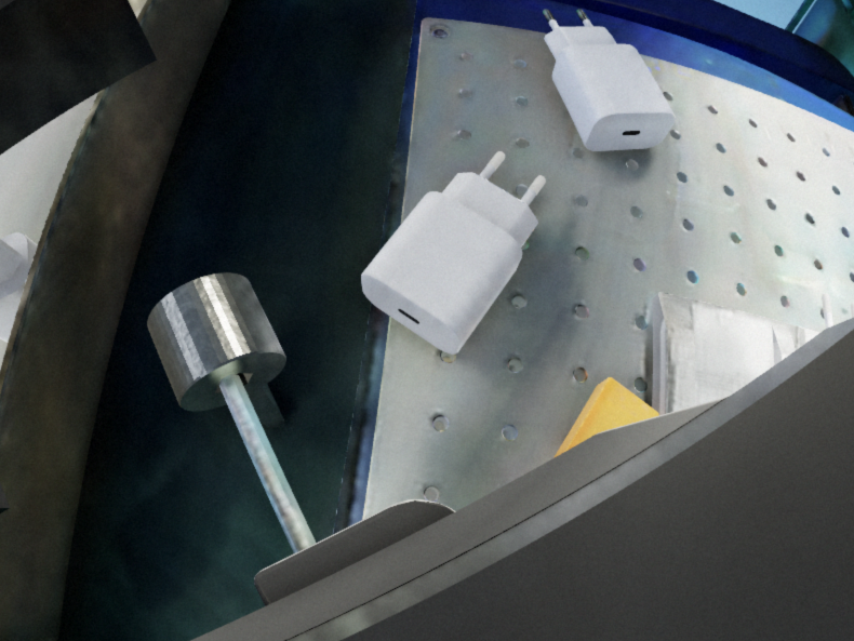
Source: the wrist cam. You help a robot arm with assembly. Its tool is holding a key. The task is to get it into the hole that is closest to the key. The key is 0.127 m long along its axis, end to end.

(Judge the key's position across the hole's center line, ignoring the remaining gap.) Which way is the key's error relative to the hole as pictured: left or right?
Left
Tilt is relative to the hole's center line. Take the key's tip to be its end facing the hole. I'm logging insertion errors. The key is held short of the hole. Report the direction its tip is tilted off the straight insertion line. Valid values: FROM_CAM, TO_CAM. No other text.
FROM_CAM
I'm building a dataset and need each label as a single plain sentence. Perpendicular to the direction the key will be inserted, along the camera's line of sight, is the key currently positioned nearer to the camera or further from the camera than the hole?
It is positioned nearer to the camera.
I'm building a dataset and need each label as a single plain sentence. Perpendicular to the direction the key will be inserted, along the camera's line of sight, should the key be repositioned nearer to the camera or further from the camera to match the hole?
It should be repositioned further from the camera.
